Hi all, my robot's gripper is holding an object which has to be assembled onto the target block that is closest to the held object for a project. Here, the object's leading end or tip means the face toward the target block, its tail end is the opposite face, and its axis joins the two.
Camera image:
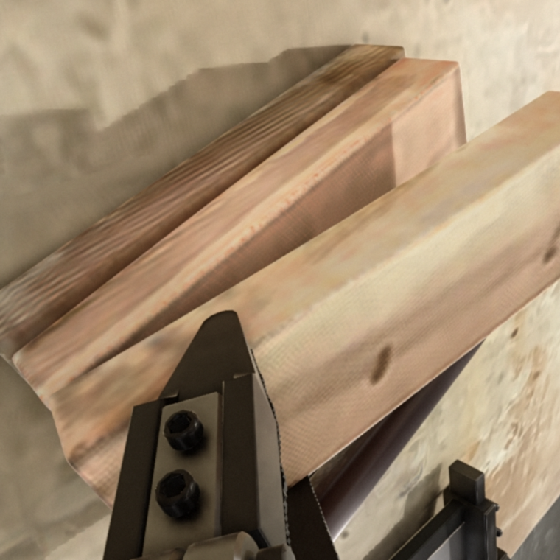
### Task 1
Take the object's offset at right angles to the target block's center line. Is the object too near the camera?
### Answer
No
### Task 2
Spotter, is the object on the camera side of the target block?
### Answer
No
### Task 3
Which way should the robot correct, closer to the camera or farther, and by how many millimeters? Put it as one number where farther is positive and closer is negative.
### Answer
-2.2 mm
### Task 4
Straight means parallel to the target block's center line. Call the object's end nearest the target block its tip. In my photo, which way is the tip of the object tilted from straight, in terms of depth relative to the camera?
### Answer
Away from the camera
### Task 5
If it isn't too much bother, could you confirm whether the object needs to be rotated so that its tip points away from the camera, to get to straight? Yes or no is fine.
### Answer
No
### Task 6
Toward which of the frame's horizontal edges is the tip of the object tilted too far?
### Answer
Toward the top edge
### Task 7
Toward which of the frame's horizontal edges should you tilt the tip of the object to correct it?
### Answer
Toward the bottom edge
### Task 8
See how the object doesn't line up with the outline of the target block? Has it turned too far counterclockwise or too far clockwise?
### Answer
clockwise
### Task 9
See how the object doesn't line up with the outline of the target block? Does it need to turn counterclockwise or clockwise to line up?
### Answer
counterclockwise
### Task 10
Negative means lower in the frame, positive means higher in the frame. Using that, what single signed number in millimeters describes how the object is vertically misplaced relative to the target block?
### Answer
-1.0 mm
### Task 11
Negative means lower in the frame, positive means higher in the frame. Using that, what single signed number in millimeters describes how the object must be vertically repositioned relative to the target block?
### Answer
+1.0 mm
